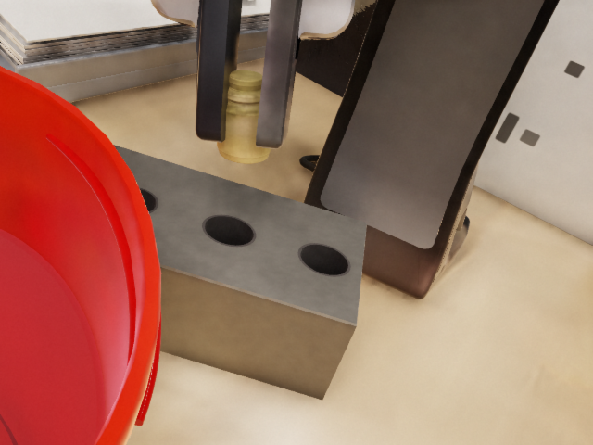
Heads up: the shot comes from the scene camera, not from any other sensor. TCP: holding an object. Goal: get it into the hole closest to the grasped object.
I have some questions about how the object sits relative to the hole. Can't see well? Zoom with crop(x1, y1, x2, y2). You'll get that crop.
crop(80, 0, 370, 290)
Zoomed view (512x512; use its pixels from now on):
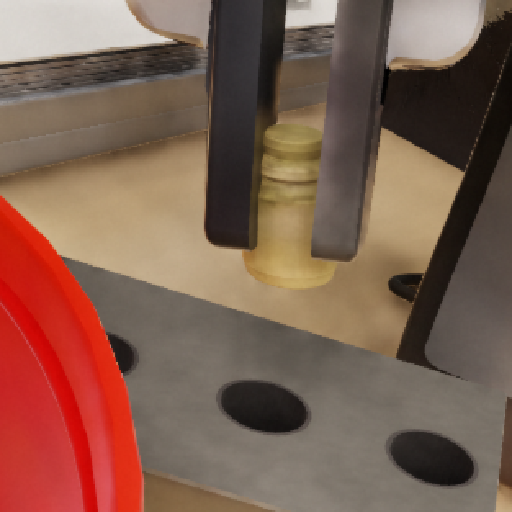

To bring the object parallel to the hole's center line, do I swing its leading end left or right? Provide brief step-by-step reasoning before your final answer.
Leading end at [289, 272]
20 mm back along its center line: [294, 146]
If it were straight, that would be at [317, 153]
The difference has a component of 24.0 px left
At about 7.07 px/mm, that's 24.0 / 7.07 = 3.4 mm
Its rear end leans asin(3.4 / 20) = 10° that way, so its leading end points right
Answer: Left

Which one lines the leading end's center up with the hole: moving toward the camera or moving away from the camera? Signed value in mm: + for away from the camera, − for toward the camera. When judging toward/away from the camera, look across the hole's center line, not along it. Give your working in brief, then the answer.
Leading end at [289, 272], hole at [264, 406]
Gap along the axis ≈ 29.1 mm
Pushed straight in, it lands at [257, 416]
Its miss has a component of 11.1 px toward the camera
Scale that way ≈ 3.61 px/mm
Offset = 11.1 / 3.61 = 3.1 mm
Answer: +3.1

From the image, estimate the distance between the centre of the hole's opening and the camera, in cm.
17.3 cm

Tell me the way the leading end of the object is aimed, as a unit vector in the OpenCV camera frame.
[-0.08, 0.83, 0.54]

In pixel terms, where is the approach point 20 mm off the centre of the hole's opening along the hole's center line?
[286, 311]

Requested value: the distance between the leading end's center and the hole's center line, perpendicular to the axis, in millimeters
3.2 mm
